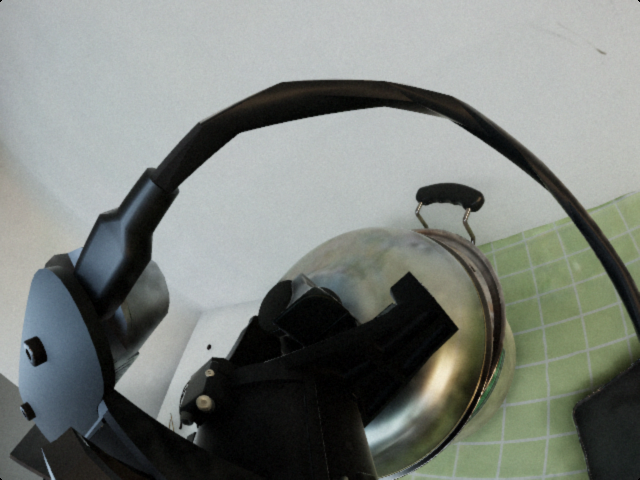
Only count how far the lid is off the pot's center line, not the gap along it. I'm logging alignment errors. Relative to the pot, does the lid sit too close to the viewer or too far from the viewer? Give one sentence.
It sits too close to the viewer.
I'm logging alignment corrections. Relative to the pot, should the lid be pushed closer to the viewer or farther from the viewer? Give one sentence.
It should be pushed farther from the viewer.
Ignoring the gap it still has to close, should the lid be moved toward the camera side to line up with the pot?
No
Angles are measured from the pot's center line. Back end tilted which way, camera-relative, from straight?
Toward the camera.
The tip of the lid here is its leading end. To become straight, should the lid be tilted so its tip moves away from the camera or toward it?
It should be tilted so its tip moves toward the camera.
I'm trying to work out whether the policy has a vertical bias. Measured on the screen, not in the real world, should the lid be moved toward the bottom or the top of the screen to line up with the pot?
Top
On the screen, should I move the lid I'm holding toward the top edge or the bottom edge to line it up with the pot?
top
